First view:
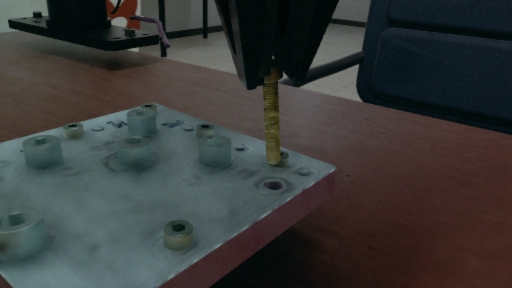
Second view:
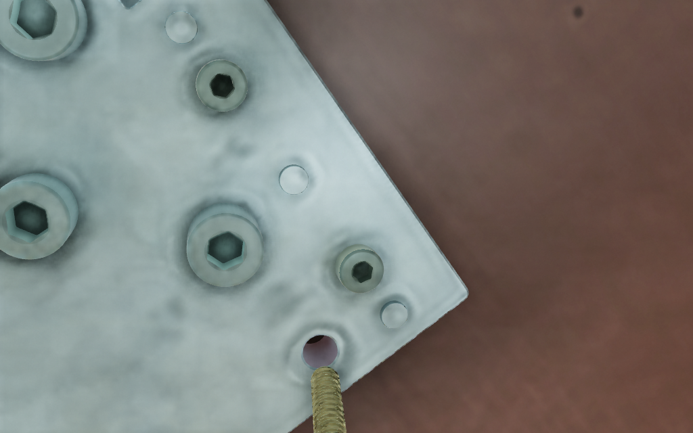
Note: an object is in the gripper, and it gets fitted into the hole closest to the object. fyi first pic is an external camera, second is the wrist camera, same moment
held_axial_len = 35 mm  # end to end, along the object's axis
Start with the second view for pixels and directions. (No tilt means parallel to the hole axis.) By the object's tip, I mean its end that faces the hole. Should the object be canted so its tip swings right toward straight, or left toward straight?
Left

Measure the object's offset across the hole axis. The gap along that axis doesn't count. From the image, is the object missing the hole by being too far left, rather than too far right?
Yes

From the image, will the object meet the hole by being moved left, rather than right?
No

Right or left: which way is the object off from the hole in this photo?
It's off to the left.
